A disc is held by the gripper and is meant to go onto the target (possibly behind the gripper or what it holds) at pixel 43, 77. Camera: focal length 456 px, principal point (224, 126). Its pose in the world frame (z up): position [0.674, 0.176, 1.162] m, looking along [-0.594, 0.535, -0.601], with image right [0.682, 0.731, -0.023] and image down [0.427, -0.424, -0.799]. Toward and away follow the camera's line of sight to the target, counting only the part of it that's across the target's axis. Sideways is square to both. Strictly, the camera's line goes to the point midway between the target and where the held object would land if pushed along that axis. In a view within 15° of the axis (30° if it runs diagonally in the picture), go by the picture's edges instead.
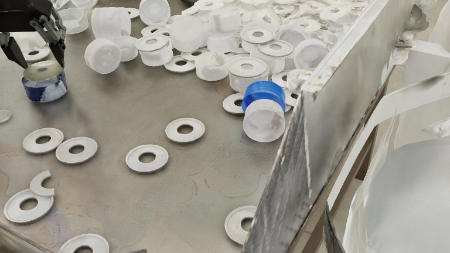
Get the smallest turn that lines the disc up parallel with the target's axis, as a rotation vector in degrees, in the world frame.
[0, 0, 0]

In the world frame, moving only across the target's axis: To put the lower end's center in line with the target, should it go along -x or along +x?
-x

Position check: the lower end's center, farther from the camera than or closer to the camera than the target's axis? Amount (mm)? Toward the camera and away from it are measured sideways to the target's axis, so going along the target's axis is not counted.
Hard to tell from this view: probably between 12.0 mm closer and 1.0 mm farther. I'd look again from closer, or from another side.

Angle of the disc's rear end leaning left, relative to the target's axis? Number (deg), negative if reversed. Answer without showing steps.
0

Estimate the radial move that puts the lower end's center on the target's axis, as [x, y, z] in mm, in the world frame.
[-8.2, -0.7, 0.0]

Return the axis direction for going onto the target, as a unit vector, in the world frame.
[0.00, 0.00, -1.00]

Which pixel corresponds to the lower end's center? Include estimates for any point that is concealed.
(44, 71)

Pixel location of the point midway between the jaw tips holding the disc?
(46, 68)

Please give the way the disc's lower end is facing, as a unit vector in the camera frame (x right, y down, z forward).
[0.03, 0.80, 0.59]

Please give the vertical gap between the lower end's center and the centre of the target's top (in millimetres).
12.8 mm

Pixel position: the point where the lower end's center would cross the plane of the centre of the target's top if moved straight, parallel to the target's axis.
(46, 78)
